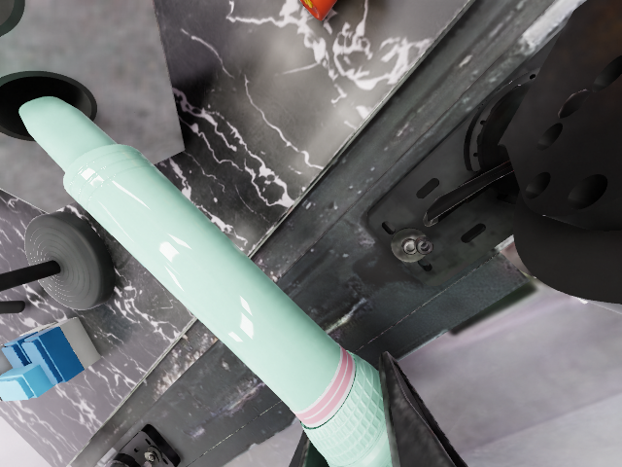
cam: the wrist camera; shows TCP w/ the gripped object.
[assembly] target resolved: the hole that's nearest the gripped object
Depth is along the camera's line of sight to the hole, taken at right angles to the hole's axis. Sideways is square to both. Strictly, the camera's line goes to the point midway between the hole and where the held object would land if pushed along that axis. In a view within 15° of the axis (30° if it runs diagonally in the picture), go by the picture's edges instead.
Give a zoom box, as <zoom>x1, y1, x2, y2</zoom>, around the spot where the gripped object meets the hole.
<zoom>10, 0, 360, 350</zoom>
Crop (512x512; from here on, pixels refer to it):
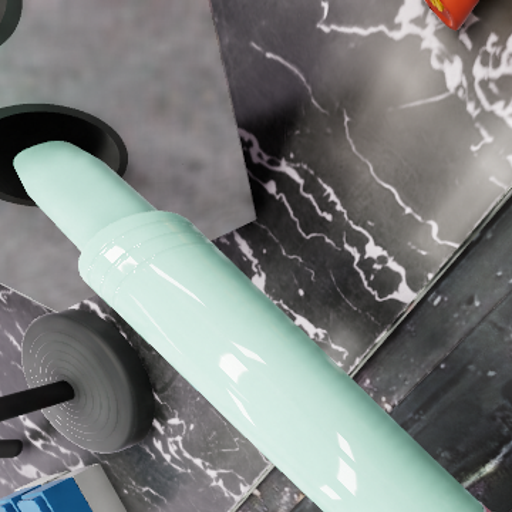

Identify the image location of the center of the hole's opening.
x=54, y=161

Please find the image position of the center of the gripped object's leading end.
x=50, y=162

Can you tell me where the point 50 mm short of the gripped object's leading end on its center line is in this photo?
x=177, y=285

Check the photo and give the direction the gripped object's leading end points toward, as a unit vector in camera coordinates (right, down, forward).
[-0.70, -0.71, -0.07]

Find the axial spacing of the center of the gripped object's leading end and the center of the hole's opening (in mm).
6 mm

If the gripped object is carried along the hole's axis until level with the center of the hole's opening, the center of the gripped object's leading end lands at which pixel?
x=36, y=145

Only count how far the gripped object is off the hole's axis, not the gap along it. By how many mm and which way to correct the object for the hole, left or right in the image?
1 mm right

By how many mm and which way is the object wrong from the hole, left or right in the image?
1 mm left

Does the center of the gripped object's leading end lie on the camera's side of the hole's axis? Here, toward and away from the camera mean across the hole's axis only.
Yes

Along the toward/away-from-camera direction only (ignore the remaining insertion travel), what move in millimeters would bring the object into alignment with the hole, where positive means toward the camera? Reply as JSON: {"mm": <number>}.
{"mm": -7}

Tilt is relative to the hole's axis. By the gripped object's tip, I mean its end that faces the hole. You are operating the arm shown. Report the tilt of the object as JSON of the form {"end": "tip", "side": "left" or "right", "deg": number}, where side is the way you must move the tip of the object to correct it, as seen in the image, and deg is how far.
{"end": "tip", "side": "right", "deg": 5}

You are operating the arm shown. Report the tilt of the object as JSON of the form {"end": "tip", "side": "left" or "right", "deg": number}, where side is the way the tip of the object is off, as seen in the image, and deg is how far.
{"end": "tip", "side": "left", "deg": 5}
